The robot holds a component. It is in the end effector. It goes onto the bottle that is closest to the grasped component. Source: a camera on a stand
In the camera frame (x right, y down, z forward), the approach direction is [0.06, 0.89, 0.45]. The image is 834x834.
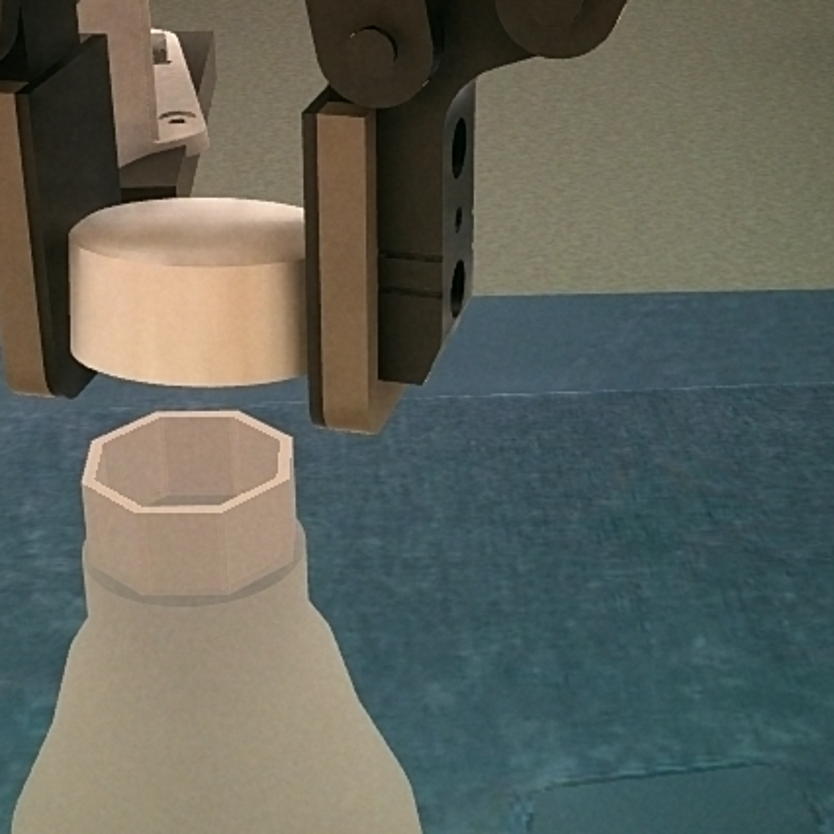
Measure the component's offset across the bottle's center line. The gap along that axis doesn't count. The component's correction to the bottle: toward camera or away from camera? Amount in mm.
Toward camera, 3.2 mm.

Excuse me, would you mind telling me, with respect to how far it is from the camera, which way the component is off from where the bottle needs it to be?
Too far from the camera

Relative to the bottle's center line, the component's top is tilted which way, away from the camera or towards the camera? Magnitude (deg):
10° away

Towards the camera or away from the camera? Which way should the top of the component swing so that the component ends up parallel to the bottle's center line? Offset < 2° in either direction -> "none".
Towards

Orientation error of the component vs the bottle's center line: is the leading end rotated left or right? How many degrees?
4° left

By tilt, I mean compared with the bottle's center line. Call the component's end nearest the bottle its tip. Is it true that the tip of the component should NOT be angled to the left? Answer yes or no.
yes
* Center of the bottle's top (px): (188, 459)
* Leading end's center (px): (206, 346)
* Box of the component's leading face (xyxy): [70, 310, 340, 386]
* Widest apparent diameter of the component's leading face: 270 px
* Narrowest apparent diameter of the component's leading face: 76 px
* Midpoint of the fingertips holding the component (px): (213, 330)
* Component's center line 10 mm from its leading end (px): (206, 260)
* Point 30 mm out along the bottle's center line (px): (170, 216)
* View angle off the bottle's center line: 61°
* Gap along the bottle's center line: 12.6 mm
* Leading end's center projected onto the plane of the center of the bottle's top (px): (212, 444)
